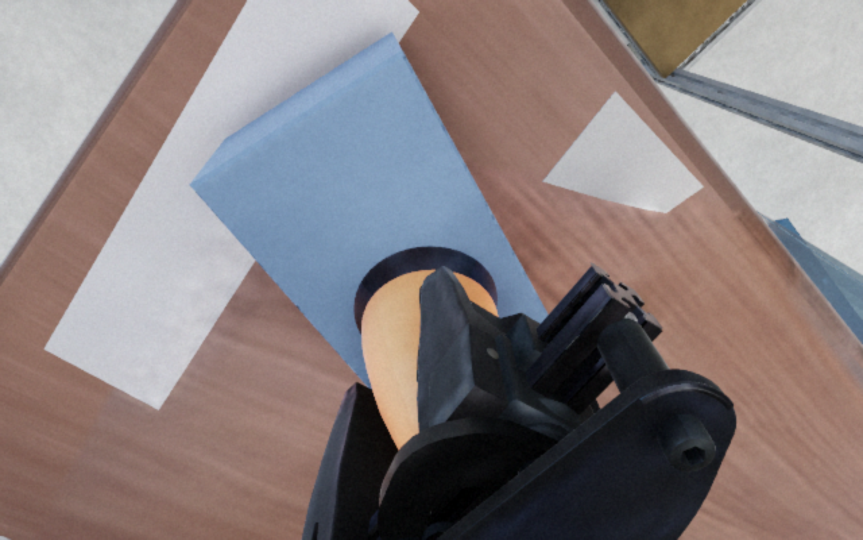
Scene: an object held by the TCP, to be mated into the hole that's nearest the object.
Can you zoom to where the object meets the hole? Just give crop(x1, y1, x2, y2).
crop(230, 140, 530, 440)
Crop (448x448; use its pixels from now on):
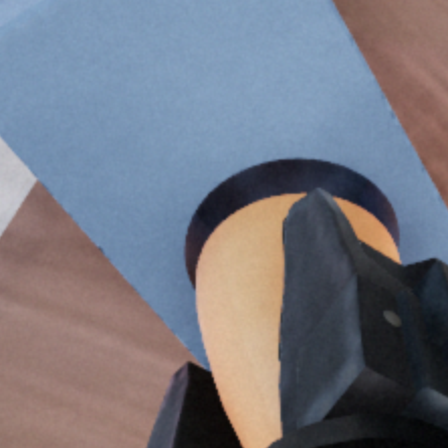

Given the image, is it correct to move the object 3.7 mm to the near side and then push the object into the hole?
Yes. It's already straight, so go ahead.

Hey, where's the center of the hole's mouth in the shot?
(293, 252)

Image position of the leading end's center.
(297, 275)

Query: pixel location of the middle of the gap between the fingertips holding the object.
(293, 325)

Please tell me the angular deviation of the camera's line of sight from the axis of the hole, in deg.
35

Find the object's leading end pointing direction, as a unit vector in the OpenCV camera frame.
[-0.10, -0.51, 0.86]

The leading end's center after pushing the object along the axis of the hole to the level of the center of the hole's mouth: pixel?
(296, 268)
